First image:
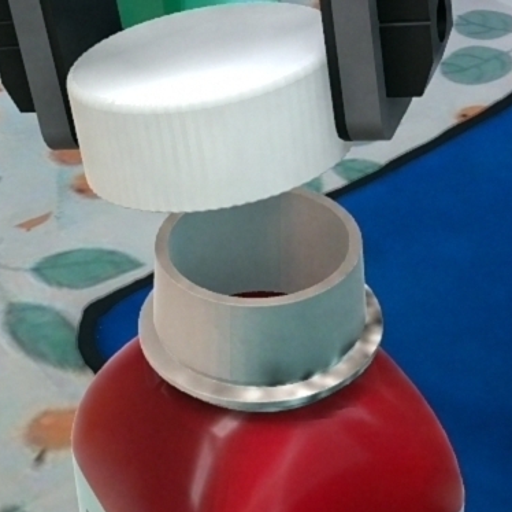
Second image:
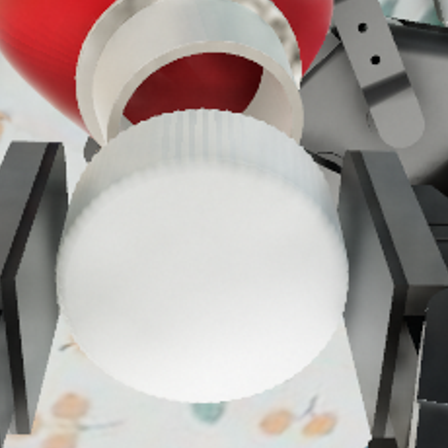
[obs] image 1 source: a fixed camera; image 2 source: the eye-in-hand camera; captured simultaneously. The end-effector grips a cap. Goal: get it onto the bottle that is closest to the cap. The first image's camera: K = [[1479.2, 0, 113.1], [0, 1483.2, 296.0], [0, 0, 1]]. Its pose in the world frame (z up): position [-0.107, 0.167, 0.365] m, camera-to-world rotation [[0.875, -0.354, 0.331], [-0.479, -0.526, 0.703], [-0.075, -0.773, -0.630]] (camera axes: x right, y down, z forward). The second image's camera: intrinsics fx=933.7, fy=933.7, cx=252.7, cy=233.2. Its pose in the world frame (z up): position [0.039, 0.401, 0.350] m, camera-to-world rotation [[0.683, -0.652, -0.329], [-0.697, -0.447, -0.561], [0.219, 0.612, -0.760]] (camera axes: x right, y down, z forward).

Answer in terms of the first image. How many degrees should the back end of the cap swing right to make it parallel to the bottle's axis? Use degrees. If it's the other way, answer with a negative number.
7.7
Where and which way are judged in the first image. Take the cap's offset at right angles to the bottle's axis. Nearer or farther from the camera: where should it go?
farther
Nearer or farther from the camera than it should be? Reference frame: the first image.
nearer
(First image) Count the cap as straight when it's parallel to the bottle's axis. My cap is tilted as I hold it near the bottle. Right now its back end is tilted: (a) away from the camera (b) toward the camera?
a
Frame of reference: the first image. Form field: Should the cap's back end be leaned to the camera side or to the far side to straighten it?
The back end should be leaned 10.7° to the camera side.
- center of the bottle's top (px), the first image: (257, 239)
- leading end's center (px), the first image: (219, 152)
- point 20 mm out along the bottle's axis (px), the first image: (255, 134)
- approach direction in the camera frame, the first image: [0.07, 0.77, 0.63]
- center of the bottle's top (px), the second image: (207, 133)
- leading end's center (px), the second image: (203, 232)
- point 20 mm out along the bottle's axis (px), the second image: (231, 204)
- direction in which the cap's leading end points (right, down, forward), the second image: [-0.04, -0.51, 0.86]
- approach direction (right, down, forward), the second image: [-0.22, -0.61, 0.76]
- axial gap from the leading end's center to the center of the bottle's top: 0.020 m
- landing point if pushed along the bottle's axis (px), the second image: (182, 161)
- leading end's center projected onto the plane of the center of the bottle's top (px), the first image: (223, 255)
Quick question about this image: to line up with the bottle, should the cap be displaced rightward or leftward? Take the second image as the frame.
It should be displaced rightward.
